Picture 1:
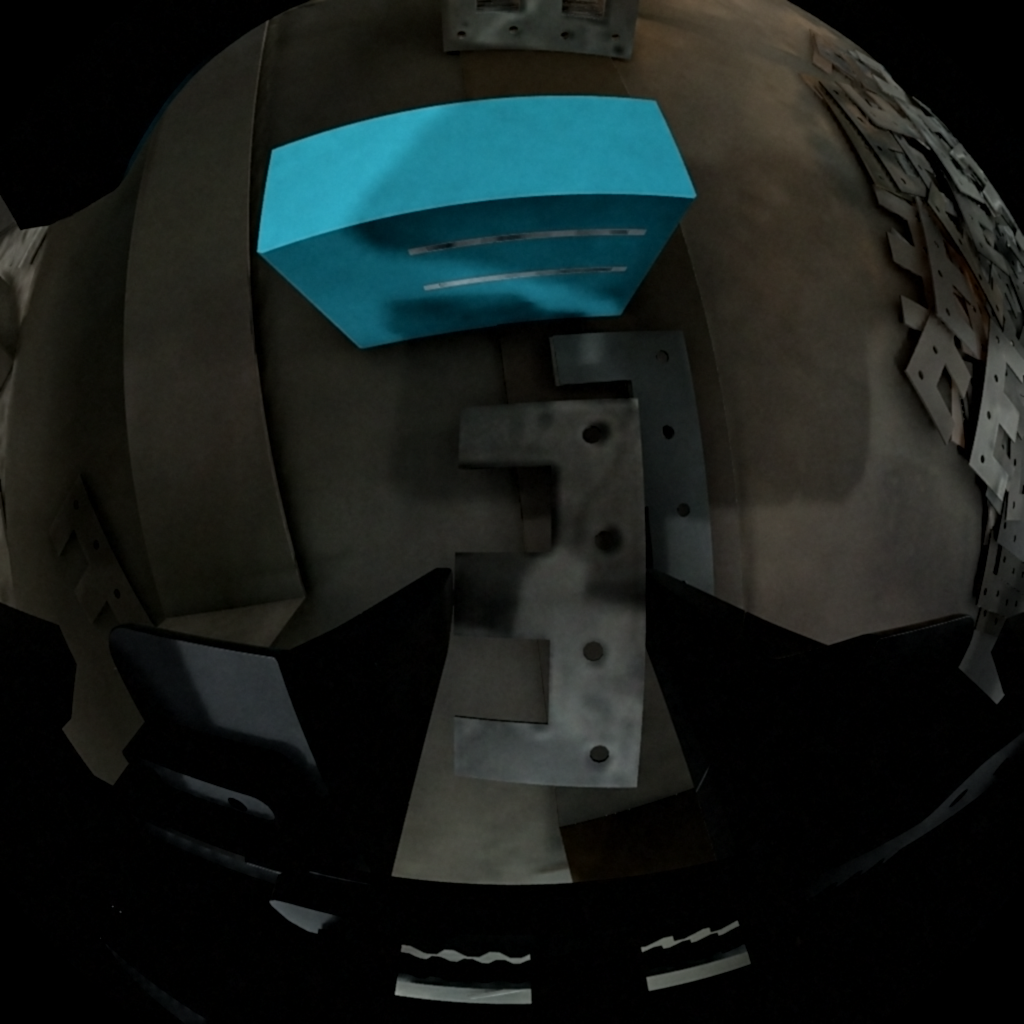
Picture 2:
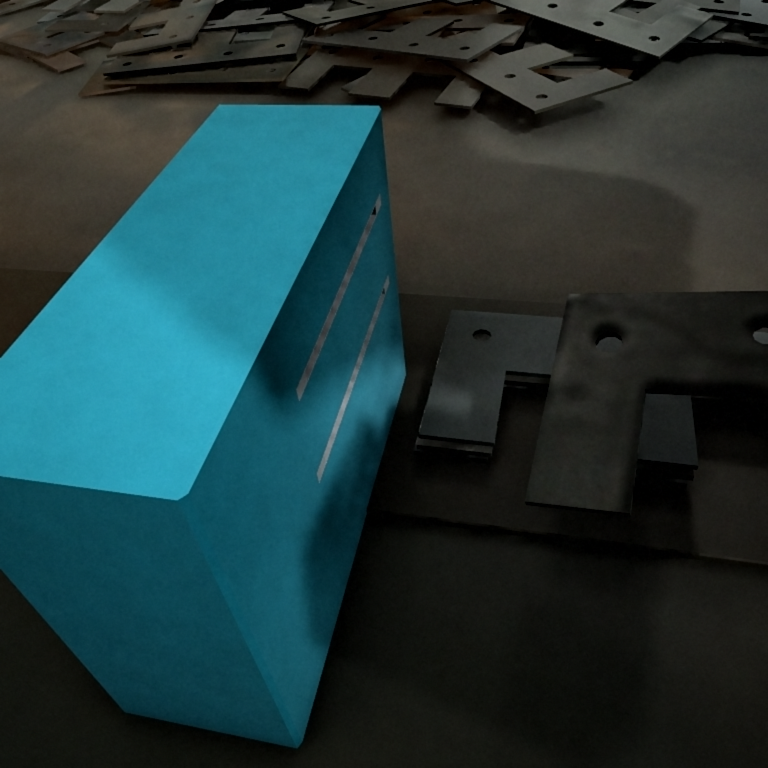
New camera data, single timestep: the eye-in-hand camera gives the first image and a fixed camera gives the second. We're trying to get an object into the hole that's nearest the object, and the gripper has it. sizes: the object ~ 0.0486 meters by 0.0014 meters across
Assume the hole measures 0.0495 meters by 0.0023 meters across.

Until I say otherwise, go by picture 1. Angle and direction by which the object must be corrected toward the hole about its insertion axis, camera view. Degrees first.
11° clockwise

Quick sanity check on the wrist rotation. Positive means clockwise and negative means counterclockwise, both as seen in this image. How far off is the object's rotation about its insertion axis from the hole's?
-11°

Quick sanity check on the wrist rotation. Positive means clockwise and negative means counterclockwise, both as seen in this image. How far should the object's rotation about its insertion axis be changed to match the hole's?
11°

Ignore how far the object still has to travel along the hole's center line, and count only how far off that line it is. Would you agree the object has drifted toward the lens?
No

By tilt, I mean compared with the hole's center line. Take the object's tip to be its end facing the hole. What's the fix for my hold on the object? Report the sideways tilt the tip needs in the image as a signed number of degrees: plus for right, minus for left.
-7°

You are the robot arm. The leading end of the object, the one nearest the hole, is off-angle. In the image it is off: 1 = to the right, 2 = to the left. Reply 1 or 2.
1

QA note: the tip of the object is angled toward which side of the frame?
Right

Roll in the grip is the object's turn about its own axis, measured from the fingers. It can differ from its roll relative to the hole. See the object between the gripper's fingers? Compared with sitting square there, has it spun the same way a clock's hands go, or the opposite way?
It has spun the opposite way to a clock's hands, by 12°.

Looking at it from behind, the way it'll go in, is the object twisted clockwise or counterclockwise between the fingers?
counterclockwise

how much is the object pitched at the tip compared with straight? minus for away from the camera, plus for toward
-13°
